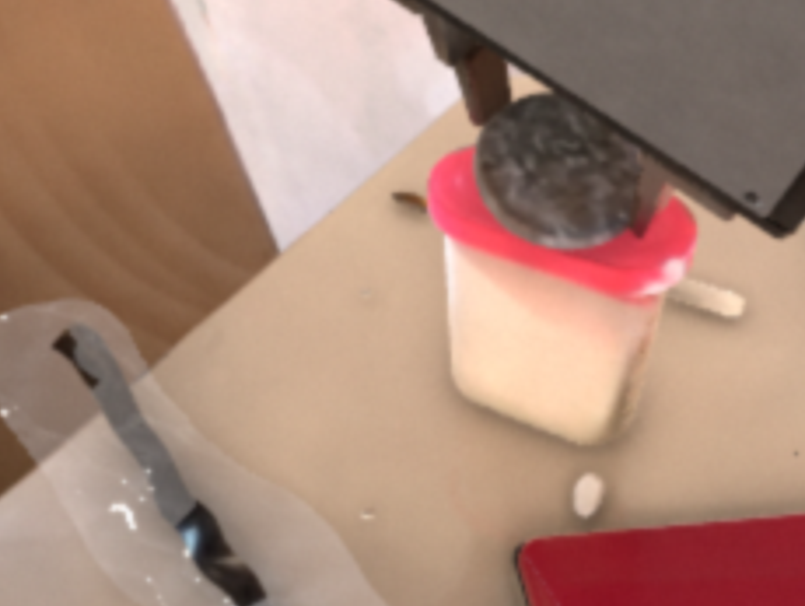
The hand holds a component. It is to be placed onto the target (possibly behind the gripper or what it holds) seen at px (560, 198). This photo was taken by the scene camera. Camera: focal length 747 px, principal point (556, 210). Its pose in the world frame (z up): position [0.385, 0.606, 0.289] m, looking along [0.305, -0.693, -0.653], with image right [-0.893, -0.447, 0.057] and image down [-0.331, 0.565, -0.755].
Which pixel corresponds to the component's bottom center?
(563, 174)

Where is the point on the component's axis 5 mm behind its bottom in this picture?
(566, 165)

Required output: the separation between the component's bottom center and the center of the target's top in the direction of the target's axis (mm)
11 mm

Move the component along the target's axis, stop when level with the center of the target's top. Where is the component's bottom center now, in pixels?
(561, 197)

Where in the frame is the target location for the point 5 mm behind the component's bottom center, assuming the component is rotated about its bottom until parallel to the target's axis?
(564, 163)

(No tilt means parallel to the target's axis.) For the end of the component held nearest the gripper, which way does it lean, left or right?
right

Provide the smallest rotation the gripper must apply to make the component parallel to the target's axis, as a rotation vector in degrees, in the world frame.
[8, 13, 0]

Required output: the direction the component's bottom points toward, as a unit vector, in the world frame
[0.23, -0.13, -0.96]

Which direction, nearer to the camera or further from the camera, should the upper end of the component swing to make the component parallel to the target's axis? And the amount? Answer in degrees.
Further, 12°

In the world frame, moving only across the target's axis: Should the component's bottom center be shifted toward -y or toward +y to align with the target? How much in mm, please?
0 mm
